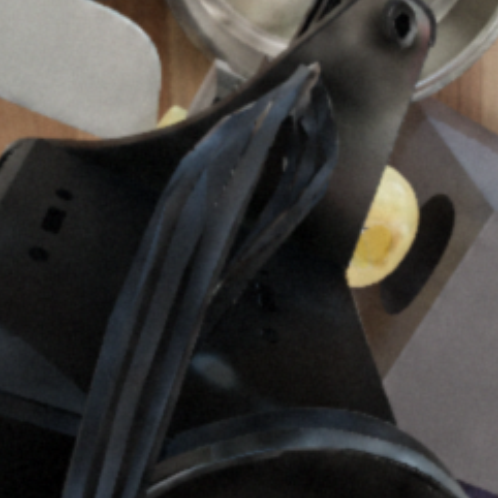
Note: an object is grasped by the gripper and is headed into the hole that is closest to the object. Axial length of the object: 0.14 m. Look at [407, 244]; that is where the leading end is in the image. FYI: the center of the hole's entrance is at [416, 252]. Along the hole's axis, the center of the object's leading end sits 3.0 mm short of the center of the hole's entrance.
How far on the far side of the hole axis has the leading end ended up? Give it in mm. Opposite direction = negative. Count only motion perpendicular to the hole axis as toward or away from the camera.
-0.4

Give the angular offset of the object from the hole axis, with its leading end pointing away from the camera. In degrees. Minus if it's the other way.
-6

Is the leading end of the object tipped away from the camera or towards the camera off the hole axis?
Towards

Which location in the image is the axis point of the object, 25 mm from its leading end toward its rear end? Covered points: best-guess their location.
[305, 196]

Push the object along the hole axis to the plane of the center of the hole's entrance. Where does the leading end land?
[418, 250]

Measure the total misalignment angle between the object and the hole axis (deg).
6
